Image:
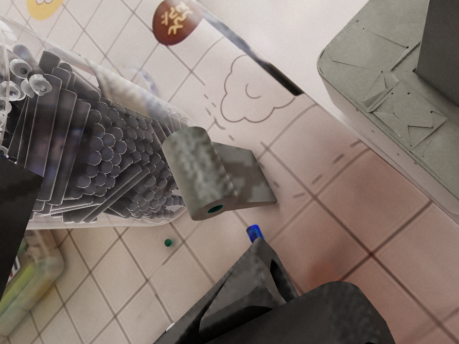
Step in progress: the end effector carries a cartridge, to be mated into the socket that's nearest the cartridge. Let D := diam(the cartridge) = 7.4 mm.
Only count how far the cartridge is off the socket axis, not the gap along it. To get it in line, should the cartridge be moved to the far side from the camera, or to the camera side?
To the camera side, 9.3 mm.
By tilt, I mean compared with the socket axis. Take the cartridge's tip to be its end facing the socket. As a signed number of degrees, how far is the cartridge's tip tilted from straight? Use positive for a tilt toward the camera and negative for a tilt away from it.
-8.6°
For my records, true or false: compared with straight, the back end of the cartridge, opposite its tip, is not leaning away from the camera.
True
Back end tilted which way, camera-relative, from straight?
Toward the camera.
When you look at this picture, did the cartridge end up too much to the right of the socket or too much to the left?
right
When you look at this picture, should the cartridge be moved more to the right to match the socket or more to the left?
left
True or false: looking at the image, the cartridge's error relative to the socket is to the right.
True
